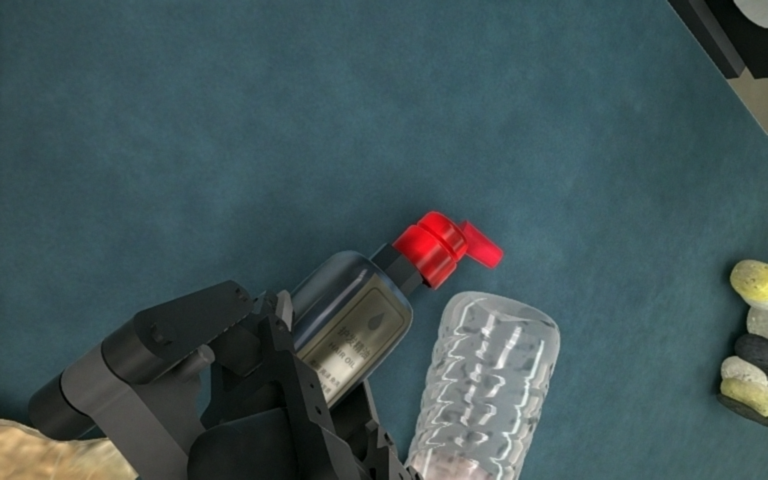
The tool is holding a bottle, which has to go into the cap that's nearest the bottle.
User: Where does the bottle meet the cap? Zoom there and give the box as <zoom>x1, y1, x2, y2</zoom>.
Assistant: <zoom>270, 200, 470, 400</zoom>
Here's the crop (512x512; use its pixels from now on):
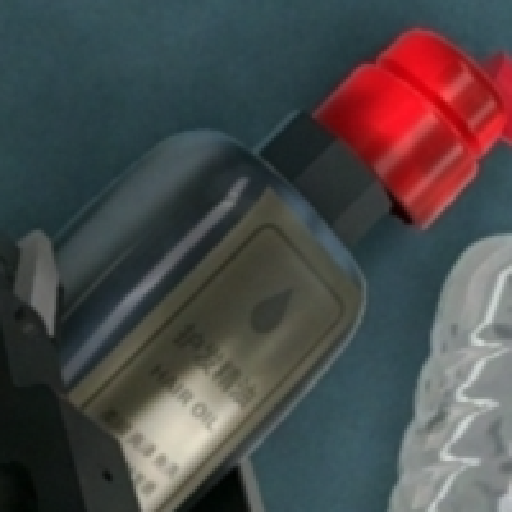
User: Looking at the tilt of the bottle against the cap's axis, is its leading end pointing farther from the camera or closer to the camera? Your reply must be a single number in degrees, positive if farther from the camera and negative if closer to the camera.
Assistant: 4
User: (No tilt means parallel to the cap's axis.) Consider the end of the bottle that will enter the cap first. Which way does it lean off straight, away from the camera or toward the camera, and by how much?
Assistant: Away from the camera, 4°
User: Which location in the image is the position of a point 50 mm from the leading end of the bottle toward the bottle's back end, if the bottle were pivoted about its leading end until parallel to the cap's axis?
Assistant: (149, 356)
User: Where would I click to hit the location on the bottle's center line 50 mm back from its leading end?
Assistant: (146, 355)
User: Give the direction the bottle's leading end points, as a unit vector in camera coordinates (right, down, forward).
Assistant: [0.70, -0.69, 0.20]
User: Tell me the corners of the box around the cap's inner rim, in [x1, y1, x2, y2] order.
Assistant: [312, 127, 413, 225]
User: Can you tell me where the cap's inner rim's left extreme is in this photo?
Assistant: (312, 128)
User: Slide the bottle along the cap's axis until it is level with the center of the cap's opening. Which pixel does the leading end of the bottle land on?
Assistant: (347, 150)
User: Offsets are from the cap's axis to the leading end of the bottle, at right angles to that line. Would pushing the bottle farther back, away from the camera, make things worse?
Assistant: No
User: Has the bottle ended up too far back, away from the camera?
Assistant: No
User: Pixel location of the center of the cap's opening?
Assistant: (362, 177)
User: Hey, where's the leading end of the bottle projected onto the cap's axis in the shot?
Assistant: (356, 183)
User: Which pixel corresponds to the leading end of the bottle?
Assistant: (340, 157)
